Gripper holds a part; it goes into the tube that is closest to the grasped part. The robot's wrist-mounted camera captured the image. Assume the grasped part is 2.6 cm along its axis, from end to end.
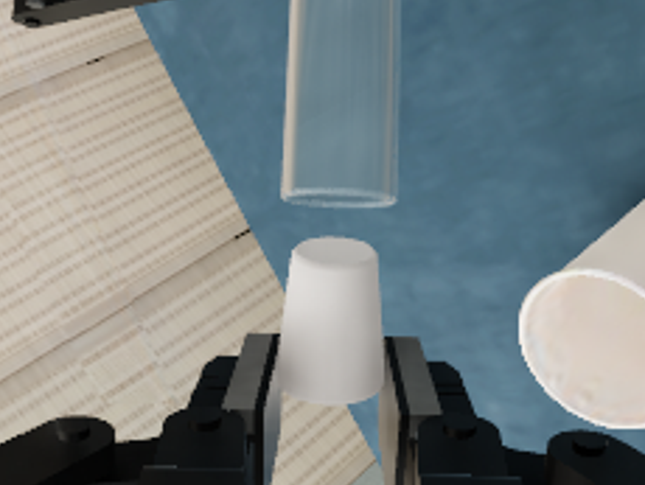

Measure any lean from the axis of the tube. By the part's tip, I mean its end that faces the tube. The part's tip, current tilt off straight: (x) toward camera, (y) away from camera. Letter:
x
